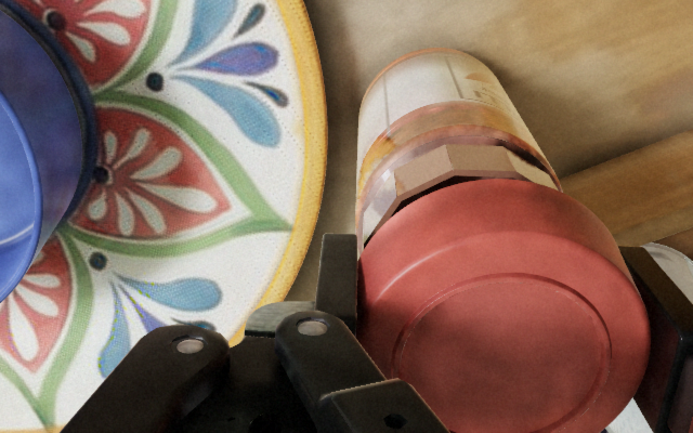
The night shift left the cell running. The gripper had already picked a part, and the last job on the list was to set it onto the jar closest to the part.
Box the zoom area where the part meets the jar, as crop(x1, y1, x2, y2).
crop(240, 13, 660, 433)
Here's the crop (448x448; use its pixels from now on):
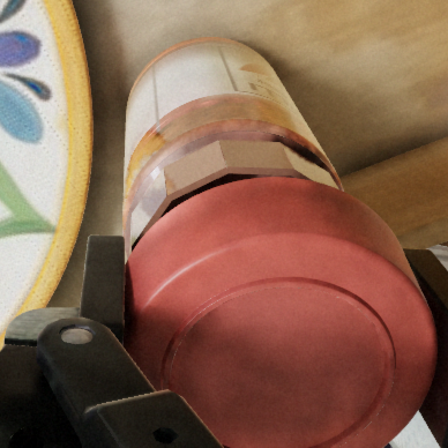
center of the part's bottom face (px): (261, 308)
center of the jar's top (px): (248, 278)
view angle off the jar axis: 29.4°
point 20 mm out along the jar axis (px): (264, 330)
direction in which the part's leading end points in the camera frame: [0.01, -0.48, 0.88]
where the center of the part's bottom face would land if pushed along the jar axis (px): (252, 279)
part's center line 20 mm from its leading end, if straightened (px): (280, 368)
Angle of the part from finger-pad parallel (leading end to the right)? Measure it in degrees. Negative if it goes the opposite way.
0.3
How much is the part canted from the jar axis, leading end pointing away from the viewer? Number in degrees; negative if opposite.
-4.3
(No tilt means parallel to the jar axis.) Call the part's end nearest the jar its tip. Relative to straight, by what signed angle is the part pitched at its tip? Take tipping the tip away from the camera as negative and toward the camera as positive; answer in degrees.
+4.3°
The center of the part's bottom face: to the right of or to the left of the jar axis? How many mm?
right, 0.7 mm
